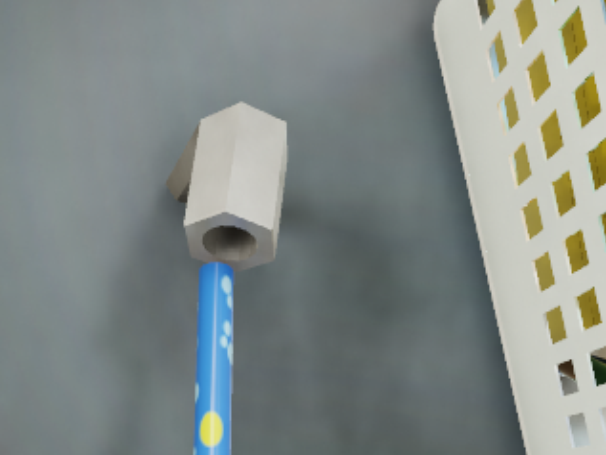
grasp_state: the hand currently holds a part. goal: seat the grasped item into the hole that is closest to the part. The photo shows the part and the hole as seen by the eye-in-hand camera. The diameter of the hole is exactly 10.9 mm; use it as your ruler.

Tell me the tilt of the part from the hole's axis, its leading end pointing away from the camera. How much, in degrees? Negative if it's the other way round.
-1
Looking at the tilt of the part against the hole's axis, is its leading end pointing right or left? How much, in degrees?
6 deg left
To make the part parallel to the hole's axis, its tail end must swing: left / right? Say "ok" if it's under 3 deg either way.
Left
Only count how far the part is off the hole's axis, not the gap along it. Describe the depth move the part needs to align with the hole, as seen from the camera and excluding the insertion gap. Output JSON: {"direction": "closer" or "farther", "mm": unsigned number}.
{"direction": "closer", "mm": 9}
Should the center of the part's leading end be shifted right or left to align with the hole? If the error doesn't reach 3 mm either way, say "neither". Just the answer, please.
neither
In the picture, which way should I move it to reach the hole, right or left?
right
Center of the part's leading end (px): (216, 271)
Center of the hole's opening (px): (229, 243)
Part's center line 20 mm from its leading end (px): (214, 361)
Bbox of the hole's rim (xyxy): [201, 225, 258, 260]
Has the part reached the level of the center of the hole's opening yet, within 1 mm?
Yes
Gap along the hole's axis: 1 mm
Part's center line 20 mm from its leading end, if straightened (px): (203, 359)
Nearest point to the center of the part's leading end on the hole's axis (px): (229, 246)
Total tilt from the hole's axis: 6 deg
